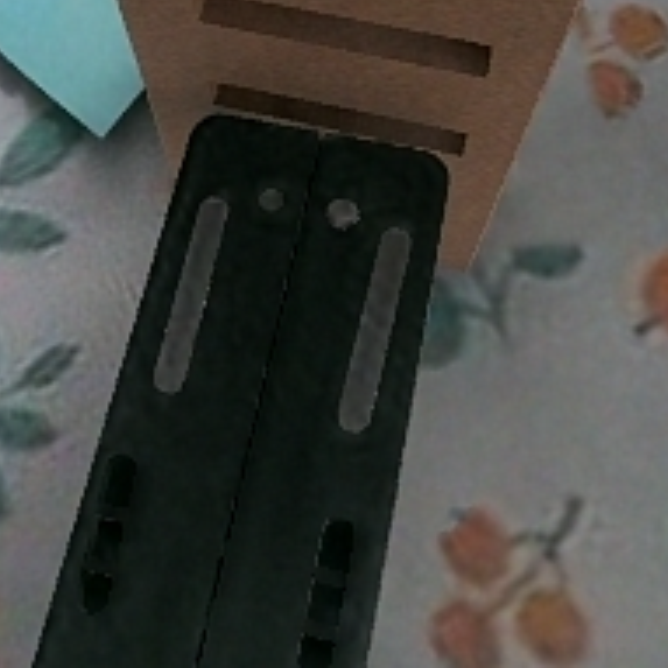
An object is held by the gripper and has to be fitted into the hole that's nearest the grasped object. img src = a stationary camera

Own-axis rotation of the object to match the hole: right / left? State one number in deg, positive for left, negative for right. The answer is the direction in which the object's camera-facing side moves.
-4

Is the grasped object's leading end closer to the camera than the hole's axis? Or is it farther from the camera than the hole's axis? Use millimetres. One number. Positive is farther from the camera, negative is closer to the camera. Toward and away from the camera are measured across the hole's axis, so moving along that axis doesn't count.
2.3
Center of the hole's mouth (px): (335, 118)
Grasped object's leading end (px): (323, 143)
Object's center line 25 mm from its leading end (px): (300, 243)
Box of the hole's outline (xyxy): [207, 79, 469, 156]
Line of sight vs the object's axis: 67°
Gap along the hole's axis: 6.0 mm
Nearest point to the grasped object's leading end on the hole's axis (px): (330, 141)
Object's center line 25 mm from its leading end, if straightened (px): (301, 244)
